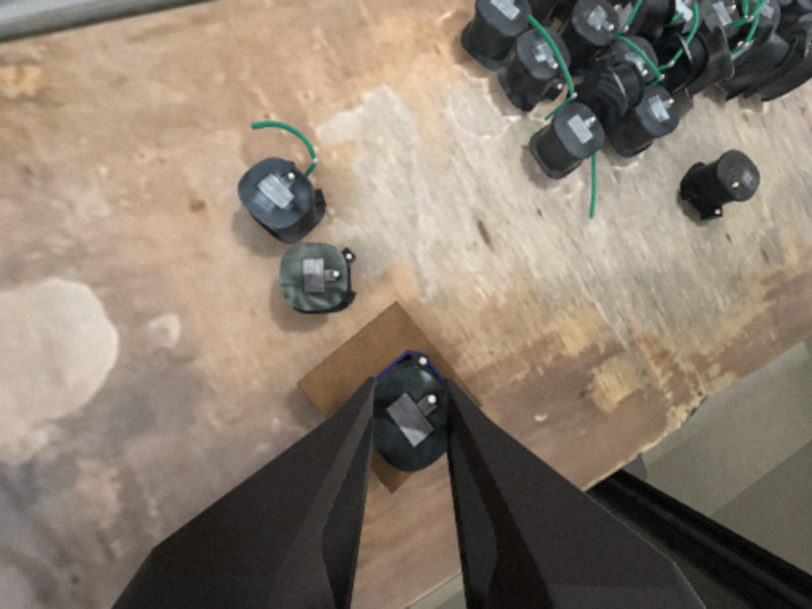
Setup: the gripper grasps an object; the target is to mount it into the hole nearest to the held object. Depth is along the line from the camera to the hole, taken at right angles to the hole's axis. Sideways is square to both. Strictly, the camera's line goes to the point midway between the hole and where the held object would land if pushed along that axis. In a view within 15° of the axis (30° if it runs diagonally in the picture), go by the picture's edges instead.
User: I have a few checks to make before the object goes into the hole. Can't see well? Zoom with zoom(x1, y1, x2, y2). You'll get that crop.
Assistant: zoom(340, 290, 520, 470)
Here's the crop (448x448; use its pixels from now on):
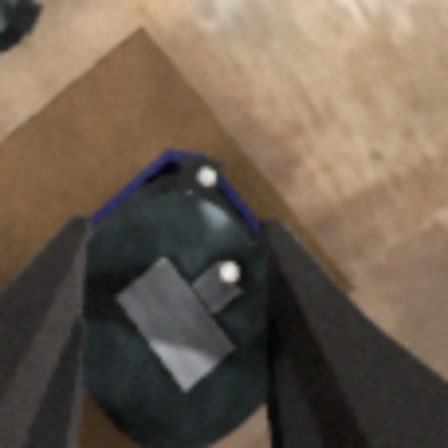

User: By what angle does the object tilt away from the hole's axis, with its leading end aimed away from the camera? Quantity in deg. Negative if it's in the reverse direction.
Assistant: 10

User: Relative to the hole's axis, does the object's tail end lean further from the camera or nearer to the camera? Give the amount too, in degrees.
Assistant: 10 degrees nearer

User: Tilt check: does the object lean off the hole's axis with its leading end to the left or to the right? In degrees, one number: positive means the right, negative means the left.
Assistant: 6

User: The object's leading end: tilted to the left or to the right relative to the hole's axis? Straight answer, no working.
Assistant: right

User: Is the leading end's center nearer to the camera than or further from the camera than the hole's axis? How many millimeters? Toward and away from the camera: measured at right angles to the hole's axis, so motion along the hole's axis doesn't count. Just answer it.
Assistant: 3 mm nearer

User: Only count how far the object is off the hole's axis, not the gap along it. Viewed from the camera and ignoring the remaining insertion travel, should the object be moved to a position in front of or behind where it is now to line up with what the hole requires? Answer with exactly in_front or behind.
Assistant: behind
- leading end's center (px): [182, 285]
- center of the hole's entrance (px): [171, 281]
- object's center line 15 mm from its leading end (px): [183, 304]
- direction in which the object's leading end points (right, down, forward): [0.02, 0.17, 0.99]
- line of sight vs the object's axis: 11 degrees
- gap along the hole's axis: 13 mm
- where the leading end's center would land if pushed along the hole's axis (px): [171, 266]
